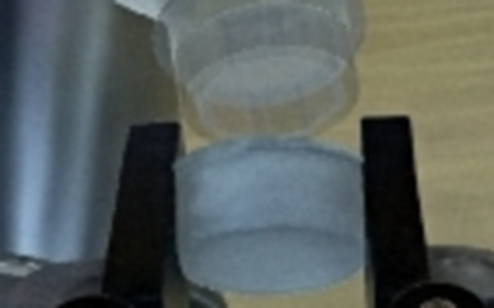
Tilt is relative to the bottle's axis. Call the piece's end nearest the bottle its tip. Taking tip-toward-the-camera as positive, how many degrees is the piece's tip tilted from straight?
6 degrees
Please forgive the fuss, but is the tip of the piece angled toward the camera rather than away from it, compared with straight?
Yes
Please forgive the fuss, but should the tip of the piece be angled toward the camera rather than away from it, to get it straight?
No
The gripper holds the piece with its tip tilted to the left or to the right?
The tip is tilted to the right.
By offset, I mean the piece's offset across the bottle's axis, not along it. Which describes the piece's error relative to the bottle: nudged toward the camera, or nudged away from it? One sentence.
It's nudged away from the camera.
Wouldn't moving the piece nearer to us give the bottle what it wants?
Yes
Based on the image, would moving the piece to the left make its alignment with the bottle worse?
Yes
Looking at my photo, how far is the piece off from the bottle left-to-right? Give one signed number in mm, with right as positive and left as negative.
-1.8 mm
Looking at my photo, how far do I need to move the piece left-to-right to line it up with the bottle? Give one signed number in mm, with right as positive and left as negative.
+1.8 mm
